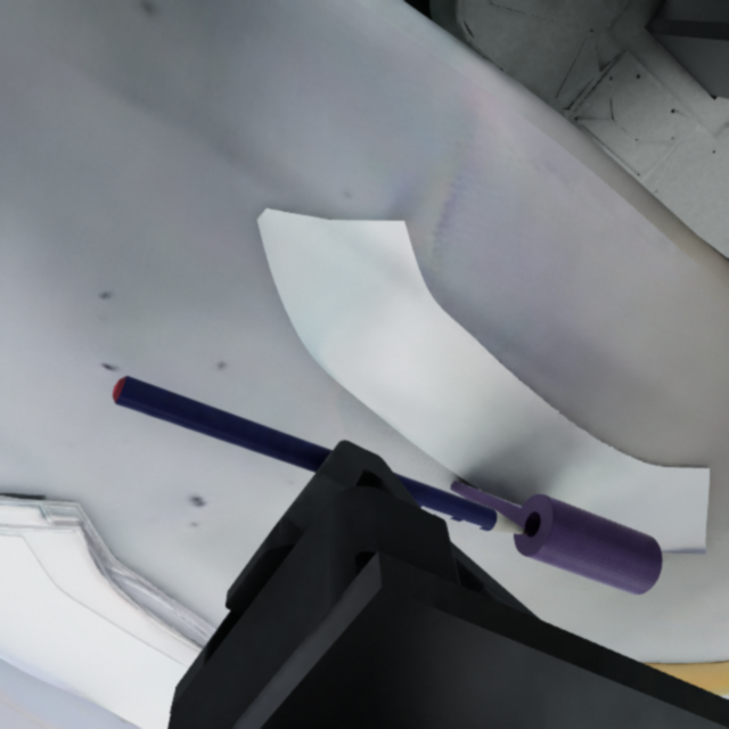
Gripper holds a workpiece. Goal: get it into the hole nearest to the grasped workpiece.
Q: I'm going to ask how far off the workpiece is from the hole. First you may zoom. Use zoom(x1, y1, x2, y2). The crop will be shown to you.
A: zoom(440, 470, 560, 590)
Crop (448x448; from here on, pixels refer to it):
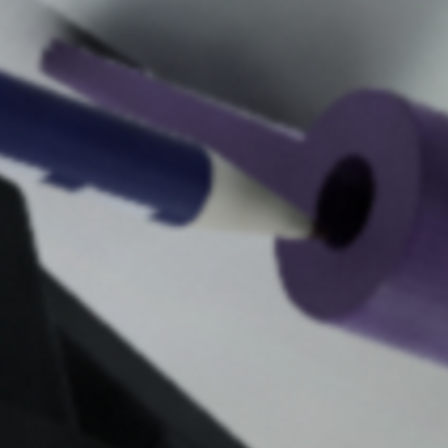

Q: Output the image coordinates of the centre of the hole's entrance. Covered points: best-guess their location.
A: (344, 202)

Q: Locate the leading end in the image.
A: (328, 235)

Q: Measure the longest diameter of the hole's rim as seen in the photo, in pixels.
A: 97 px

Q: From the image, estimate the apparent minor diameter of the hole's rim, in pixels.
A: 55 px

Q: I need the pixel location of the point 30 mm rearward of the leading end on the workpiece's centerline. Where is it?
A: (75, 145)

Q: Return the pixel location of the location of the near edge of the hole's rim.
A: (371, 211)

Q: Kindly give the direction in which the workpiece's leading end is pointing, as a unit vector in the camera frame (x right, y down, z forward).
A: [0.83, 0.36, 0.42]

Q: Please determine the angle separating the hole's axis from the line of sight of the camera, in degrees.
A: 56.8°

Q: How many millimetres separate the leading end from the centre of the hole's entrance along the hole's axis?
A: 0.5 mm

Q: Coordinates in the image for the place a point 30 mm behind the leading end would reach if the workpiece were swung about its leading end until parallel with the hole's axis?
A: (46, 131)

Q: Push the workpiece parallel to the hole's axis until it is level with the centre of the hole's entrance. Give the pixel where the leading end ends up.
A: (333, 237)

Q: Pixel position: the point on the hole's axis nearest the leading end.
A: (340, 200)

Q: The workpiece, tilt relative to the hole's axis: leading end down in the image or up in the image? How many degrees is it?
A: Up, 0.4°

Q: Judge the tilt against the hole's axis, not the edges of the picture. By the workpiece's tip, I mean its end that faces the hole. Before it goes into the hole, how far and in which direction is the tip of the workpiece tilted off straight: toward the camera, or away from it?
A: 9.9° away from the camera

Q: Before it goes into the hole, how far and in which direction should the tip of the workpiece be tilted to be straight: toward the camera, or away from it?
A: 9.9° toward the camera
